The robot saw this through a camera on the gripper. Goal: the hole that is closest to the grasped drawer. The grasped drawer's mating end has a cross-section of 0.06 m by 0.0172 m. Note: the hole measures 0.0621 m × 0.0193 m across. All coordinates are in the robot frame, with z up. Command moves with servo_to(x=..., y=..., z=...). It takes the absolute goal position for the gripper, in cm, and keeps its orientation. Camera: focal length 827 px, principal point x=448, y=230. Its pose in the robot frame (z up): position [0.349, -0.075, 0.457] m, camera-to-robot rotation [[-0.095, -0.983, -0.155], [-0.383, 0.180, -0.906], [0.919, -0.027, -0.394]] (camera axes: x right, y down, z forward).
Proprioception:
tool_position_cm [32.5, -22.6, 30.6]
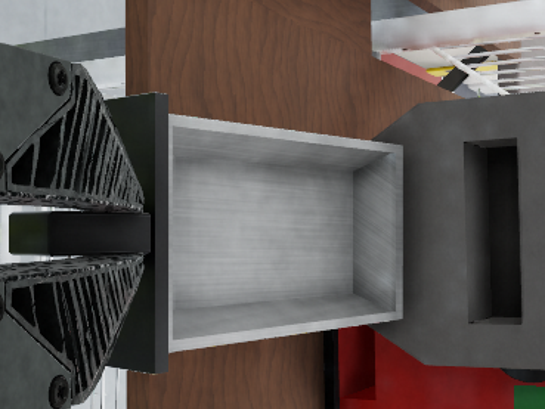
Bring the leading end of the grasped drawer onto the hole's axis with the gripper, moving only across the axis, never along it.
servo_to(x=32.4, y=-22.6, z=34.5)
